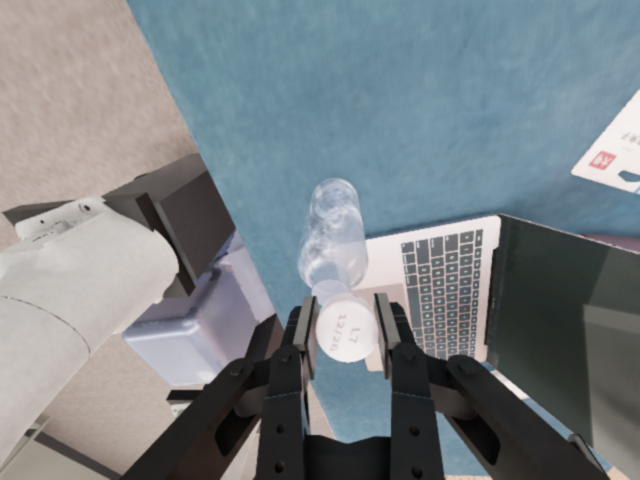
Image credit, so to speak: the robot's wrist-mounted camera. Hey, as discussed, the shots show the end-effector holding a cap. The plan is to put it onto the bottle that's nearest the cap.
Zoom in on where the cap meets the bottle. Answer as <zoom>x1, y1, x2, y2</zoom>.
<zoom>280, 260, 410, 390</zoom>
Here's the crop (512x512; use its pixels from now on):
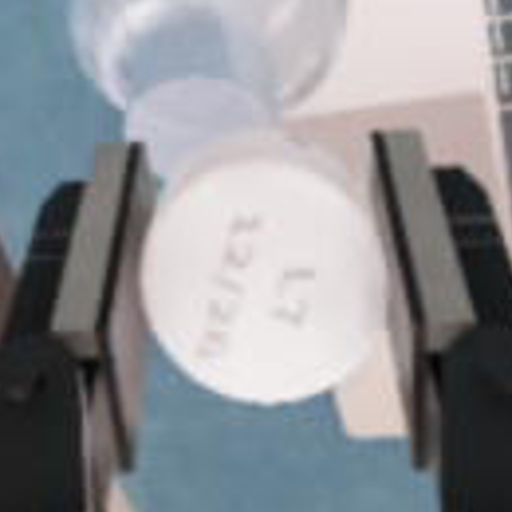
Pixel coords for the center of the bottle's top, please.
[199, 133]
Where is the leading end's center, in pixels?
[263, 239]
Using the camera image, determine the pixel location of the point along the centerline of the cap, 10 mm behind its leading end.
[262, 265]
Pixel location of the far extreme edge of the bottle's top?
[199, 187]
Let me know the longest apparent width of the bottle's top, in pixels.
152
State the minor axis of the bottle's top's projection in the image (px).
110
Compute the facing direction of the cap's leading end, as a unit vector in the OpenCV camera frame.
[0.12, -0.03, 0.99]
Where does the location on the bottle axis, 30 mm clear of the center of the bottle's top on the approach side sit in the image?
[192, 281]
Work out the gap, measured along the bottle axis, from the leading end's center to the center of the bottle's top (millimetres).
26.8
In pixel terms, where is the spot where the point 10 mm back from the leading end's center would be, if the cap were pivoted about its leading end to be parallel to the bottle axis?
[264, 298]
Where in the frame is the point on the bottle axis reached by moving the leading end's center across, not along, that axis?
[192, 263]
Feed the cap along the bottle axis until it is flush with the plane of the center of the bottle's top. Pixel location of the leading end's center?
[260, 110]
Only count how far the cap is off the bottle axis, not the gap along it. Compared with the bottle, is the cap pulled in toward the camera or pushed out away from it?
Pulled in
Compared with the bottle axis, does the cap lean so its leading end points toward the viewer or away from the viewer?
Away
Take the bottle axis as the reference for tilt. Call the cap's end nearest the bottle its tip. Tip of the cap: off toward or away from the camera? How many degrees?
Away, 31°
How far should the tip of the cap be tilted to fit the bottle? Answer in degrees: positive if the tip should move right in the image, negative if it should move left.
-3°
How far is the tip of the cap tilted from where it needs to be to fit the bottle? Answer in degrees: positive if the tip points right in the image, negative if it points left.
+3°
